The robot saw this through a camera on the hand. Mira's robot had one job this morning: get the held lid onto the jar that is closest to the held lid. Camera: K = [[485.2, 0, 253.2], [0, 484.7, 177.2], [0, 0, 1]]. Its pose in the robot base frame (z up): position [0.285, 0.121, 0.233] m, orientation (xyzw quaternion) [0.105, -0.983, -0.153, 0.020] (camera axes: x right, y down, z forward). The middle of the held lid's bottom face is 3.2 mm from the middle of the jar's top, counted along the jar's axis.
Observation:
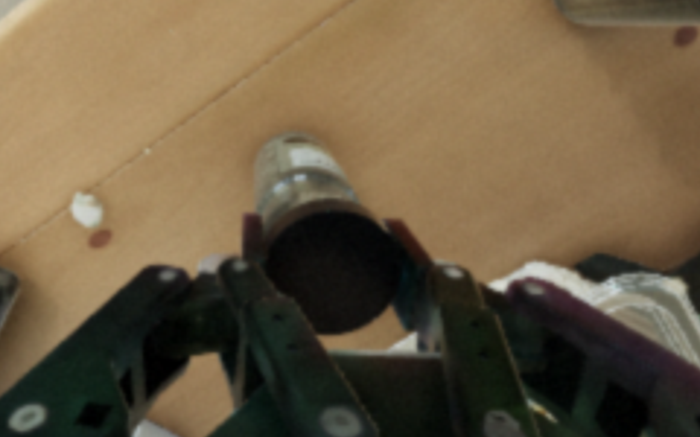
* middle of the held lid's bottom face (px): (326,260)
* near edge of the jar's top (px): (298,193)
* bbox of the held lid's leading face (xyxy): [259, 197, 393, 317]
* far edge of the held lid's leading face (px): (343,315)
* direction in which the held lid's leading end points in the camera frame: [-0.01, -0.31, 0.95]
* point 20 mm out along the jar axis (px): (322,272)
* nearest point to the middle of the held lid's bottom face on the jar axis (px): (314,246)
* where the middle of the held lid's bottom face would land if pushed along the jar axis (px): (325,255)
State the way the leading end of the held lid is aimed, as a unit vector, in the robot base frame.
[0.01, 0.00, -1.00]
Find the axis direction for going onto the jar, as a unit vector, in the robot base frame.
[0.00, 0.00, -1.00]
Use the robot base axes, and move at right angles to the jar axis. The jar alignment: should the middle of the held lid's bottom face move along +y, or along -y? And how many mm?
-y, 4 mm
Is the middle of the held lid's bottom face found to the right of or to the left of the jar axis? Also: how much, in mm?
right, 2 mm
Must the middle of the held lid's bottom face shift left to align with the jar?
yes
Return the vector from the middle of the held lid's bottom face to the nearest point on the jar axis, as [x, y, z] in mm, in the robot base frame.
[4.9, -3.8, 0.0]
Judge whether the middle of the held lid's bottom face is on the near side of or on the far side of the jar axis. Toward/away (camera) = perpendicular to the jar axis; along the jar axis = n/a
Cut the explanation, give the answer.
far side
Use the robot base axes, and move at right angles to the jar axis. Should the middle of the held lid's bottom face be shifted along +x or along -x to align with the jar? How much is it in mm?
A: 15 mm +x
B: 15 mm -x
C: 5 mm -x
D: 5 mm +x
D
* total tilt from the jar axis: 0°
